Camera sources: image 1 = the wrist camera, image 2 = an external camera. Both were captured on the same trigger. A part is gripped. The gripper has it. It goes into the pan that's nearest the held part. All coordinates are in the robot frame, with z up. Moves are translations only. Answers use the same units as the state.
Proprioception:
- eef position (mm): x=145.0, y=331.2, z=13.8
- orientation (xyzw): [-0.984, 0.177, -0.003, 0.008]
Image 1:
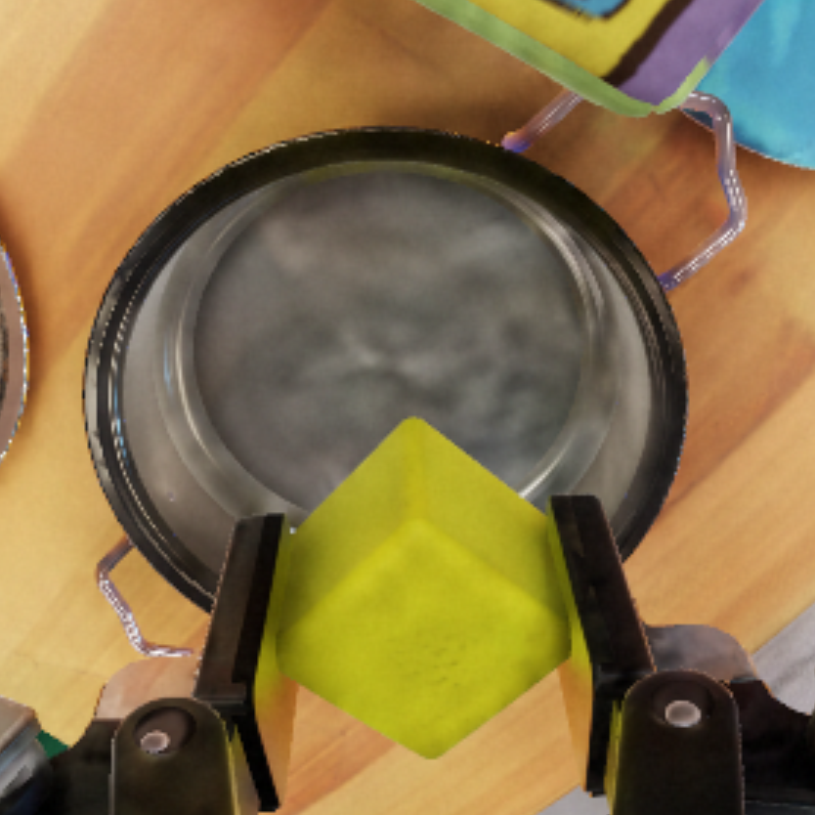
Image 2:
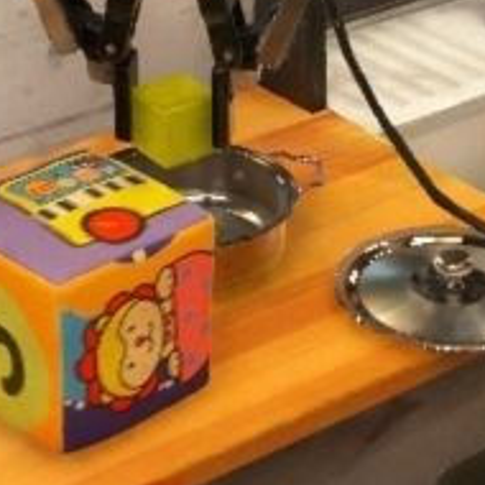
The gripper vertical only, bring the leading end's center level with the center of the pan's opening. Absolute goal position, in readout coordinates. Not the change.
x=145.0, y=331.2, z=-3.2
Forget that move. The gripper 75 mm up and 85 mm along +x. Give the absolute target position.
x=230.0, y=331.2, z=88.8
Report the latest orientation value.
[-0.984, 0.177, -0.003, 0.008]
